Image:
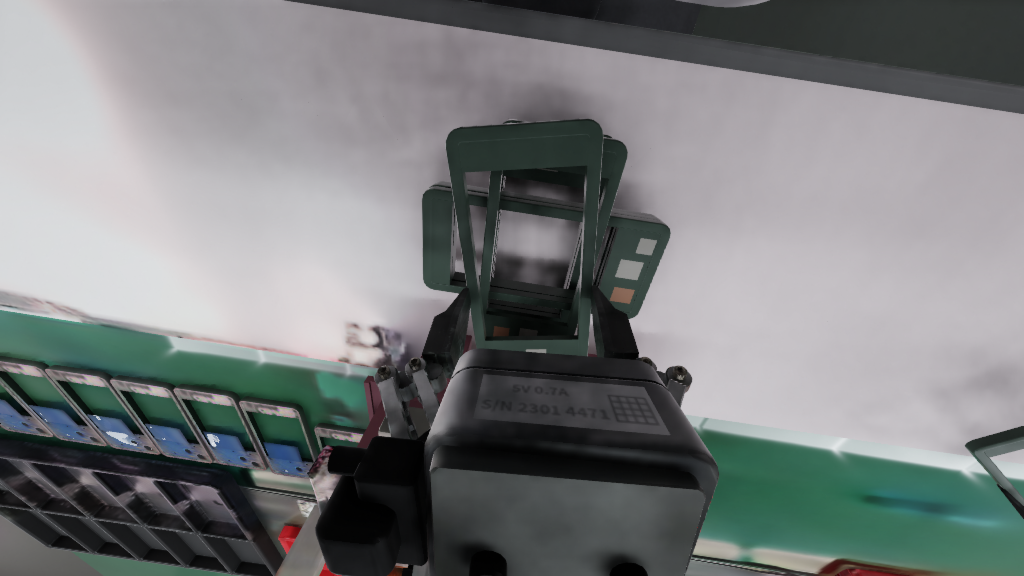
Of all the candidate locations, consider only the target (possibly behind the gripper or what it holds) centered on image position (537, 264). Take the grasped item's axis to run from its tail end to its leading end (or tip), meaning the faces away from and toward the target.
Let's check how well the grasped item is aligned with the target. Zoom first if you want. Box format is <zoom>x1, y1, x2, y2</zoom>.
<zoom>290, 0, 800, 510</zoom>
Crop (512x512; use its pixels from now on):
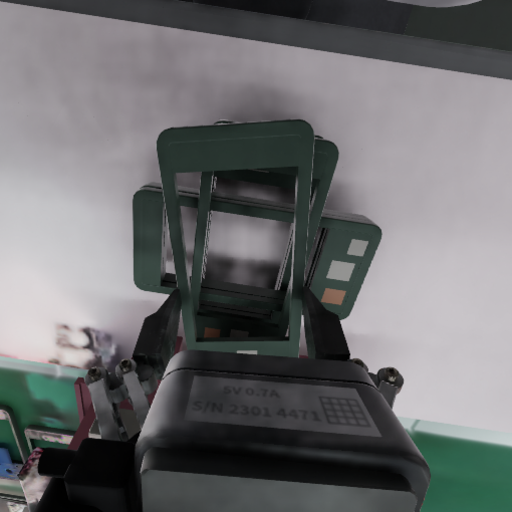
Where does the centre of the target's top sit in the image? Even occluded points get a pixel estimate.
(248, 265)
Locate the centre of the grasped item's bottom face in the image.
(239, 273)
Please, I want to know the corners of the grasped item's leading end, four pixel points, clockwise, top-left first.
(156, 128), (313, 117), (296, 371), (192, 372)
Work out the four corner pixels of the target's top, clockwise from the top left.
(204, 120), (344, 142), (278, 363), (184, 349)
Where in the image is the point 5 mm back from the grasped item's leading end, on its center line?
(239, 277)
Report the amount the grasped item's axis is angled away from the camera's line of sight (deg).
27
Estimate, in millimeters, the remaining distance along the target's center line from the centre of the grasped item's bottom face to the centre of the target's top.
21.4 mm
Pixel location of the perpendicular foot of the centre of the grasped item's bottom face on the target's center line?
(248, 280)
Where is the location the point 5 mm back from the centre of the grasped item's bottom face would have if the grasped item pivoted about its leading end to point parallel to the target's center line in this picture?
(239, 277)
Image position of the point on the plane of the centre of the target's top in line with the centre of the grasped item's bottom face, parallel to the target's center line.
(240, 258)
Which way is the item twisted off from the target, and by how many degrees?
Counterclockwise, 11°
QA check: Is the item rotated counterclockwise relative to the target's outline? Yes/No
Yes
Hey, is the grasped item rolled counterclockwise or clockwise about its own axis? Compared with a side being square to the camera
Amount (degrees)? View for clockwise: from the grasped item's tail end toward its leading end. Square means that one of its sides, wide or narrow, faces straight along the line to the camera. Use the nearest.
3° counterclockwise
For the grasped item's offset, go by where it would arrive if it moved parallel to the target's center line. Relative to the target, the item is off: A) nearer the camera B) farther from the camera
A
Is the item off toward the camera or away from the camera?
toward the camera
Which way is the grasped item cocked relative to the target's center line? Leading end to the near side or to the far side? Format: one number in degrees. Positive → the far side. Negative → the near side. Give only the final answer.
0
